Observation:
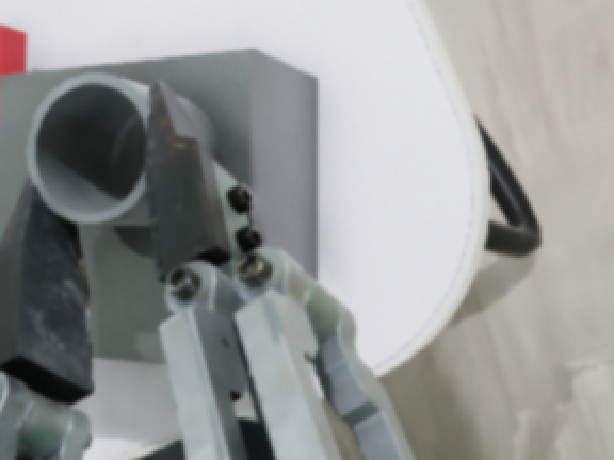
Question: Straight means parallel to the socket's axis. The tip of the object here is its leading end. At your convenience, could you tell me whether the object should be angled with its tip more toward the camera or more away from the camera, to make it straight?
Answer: Toward
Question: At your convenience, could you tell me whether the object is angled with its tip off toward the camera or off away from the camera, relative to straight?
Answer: Away
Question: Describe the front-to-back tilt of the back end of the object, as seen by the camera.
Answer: Leaning toward the camera
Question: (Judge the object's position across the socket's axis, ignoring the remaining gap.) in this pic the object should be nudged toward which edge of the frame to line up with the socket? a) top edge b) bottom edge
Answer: b
